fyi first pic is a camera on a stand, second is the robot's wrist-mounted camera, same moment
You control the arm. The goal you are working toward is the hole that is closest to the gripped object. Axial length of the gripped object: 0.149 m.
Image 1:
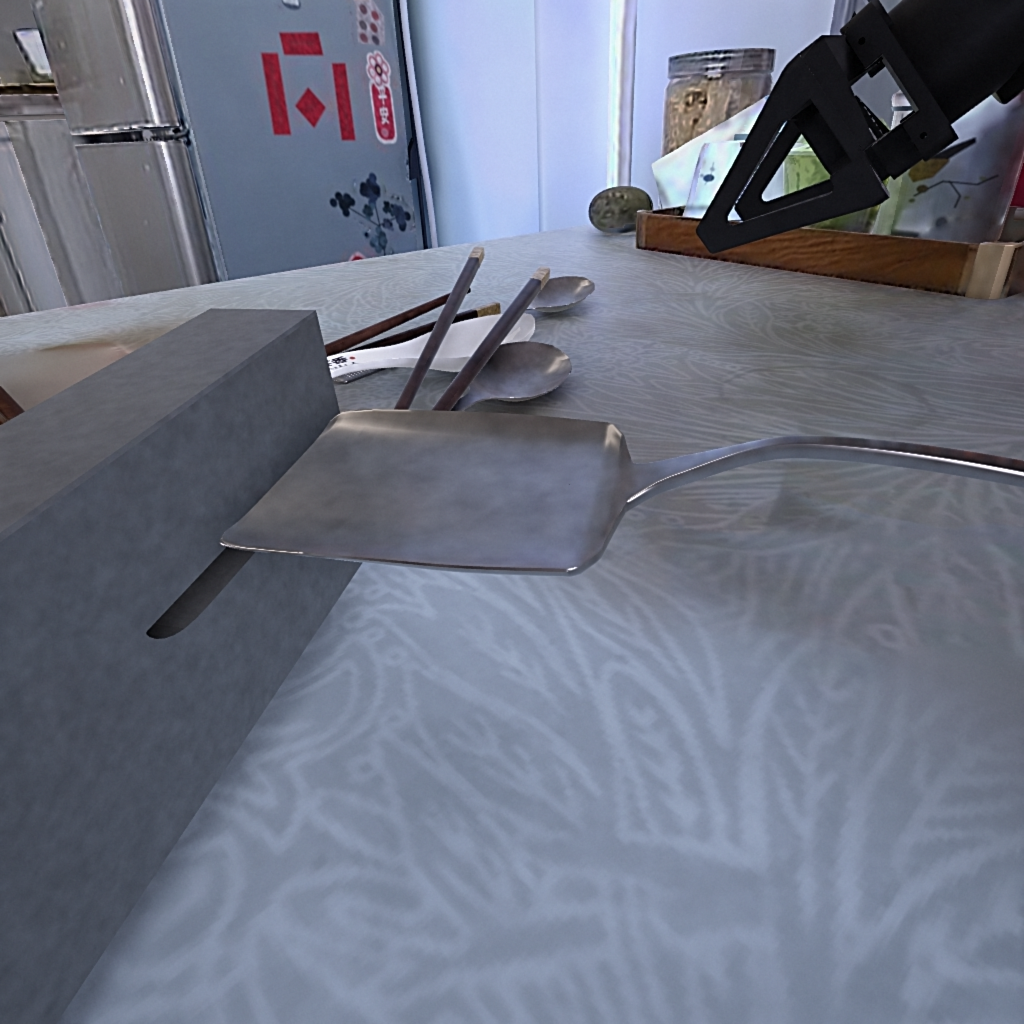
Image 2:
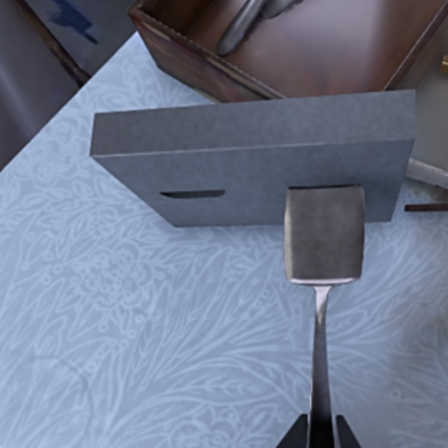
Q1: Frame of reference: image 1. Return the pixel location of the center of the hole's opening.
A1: (235, 556)
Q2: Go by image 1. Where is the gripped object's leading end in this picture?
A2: (284, 473)
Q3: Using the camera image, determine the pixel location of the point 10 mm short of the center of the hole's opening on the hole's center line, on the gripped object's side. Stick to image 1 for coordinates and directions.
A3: (288, 562)
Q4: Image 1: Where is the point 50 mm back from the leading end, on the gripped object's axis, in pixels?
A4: (620, 492)
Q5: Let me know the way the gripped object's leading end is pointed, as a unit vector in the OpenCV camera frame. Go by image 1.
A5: [-0.97, -0.06, 0.23]
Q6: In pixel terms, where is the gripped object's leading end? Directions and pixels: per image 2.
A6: (324, 188)
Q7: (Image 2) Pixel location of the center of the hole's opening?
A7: (324, 189)
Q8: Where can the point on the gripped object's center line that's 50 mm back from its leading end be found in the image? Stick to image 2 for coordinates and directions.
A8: (323, 285)
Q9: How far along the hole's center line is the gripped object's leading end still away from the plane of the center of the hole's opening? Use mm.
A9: 13.0 mm
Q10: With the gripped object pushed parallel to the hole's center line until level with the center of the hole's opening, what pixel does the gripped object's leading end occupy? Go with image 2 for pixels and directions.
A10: (325, 164)
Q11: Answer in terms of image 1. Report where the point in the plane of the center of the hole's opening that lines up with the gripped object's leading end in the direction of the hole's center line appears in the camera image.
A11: (210, 467)
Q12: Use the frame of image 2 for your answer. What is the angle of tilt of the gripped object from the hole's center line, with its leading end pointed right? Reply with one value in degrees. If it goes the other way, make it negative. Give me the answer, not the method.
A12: -1
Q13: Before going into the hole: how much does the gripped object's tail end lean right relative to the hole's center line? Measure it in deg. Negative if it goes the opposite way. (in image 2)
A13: 1
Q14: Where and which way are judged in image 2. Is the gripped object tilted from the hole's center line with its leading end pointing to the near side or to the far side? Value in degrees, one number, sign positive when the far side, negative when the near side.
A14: 1
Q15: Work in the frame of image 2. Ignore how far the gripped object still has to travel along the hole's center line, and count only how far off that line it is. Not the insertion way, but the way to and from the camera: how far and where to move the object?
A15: 16.3 mm farther from the camera
